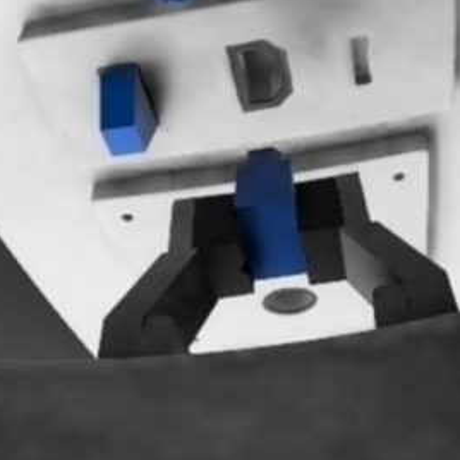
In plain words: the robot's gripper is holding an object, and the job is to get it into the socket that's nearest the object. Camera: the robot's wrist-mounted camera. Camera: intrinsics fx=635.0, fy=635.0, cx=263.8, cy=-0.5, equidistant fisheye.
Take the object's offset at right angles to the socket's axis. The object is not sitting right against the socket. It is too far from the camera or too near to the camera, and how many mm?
Too far from the camera, by 9 mm.

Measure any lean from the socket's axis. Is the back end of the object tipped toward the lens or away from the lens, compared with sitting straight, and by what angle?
Toward the lens, 14.8°

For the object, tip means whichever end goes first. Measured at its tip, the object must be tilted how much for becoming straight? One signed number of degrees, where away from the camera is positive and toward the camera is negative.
-14.8°
